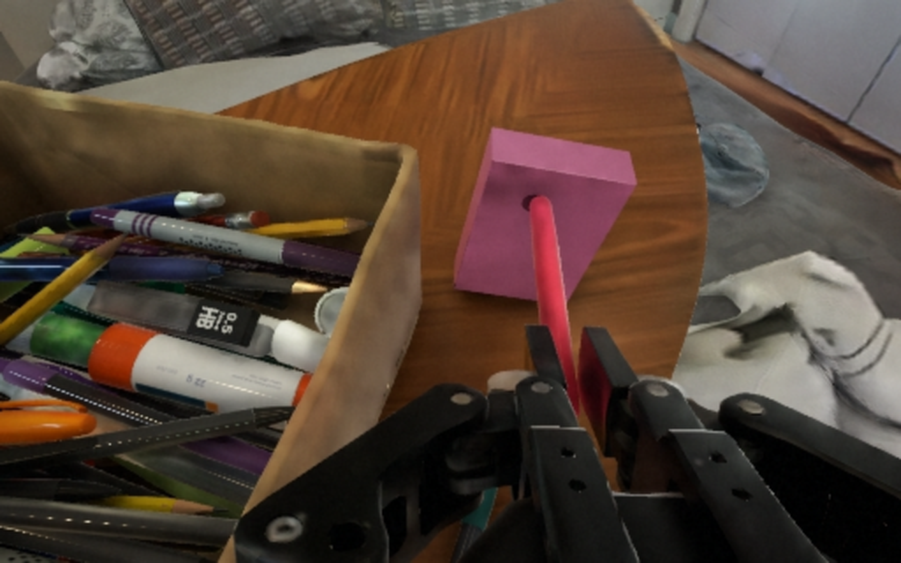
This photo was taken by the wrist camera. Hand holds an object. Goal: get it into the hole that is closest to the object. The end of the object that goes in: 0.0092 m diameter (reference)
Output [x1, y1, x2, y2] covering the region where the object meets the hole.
[420, 90, 600, 270]
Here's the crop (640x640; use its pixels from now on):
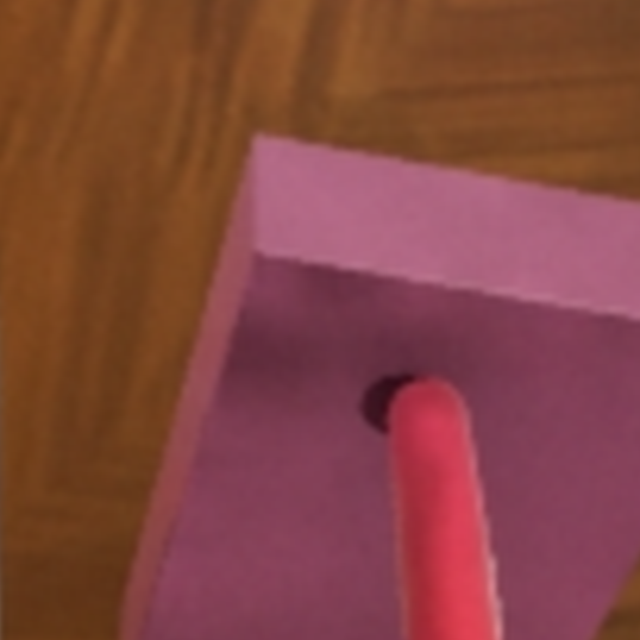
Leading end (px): (425, 400)
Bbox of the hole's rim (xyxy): [360, 373, 445, 435]
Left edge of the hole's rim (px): (360, 409)
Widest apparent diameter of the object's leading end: 71 px
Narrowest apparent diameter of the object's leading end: 53 px
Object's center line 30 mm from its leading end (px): (446, 582)
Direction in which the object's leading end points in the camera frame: [0.04, -0.73, 0.68]
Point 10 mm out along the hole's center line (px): (406, 463)
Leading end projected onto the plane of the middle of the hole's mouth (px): (421, 344)
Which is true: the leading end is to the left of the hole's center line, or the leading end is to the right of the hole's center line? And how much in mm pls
Right, 2.7 mm
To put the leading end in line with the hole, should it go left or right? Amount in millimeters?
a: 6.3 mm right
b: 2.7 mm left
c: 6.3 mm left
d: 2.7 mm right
b
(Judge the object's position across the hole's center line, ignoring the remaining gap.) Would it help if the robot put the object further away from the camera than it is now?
Yes
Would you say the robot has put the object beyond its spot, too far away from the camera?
No
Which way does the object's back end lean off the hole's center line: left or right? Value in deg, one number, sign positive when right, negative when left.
+1.4
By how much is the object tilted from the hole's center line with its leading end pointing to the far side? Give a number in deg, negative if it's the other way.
+4.2
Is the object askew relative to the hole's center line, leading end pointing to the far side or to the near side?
Far side
